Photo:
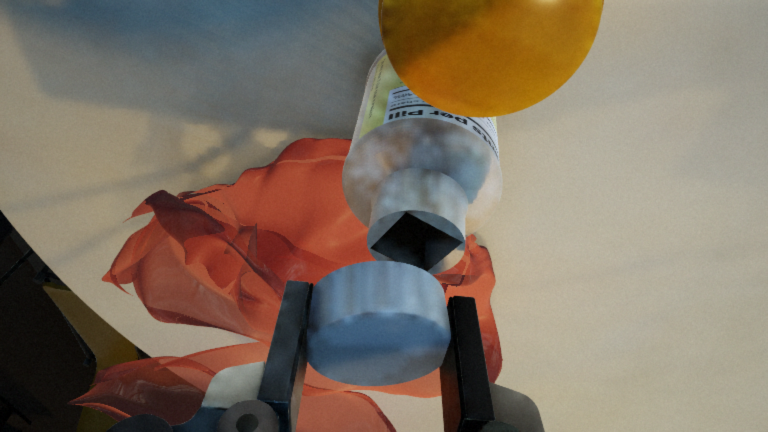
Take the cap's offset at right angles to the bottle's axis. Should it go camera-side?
Yes.
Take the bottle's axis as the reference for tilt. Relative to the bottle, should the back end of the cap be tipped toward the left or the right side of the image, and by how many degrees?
Toward the left side, 10 degrees
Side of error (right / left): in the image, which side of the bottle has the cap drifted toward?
Left
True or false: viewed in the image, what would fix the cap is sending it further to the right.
True
